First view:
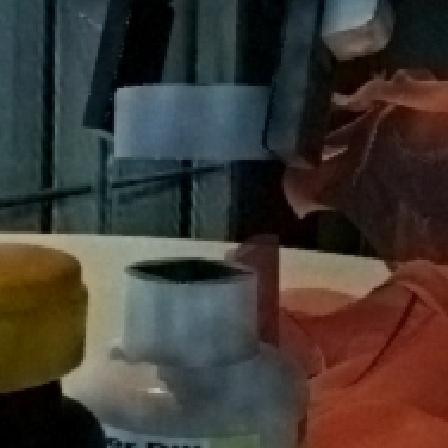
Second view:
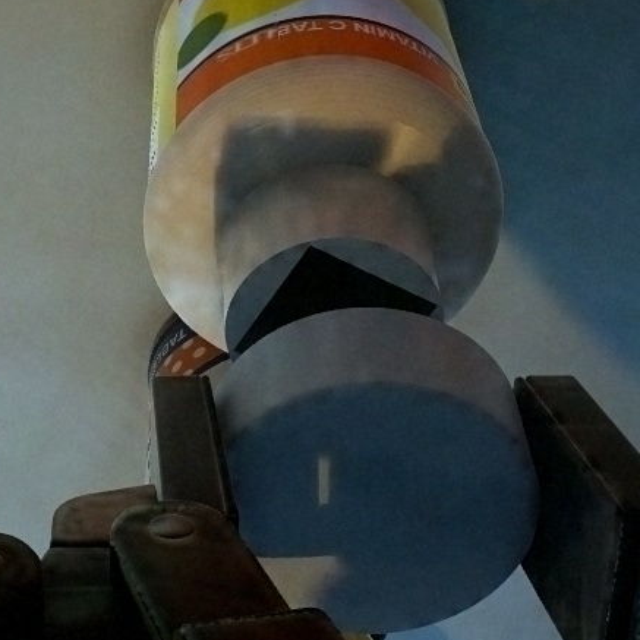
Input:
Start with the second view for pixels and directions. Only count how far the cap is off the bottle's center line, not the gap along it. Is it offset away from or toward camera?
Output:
Toward
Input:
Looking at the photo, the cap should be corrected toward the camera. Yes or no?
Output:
No
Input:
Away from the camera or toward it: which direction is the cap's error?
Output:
Toward the camera.
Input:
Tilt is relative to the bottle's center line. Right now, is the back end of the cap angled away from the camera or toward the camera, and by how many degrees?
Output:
Toward the camera, 4 degrees
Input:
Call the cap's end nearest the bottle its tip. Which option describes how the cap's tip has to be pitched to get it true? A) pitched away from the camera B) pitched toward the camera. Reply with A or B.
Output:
B
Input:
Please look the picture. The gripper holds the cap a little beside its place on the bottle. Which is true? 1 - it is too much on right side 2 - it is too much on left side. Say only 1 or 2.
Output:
1
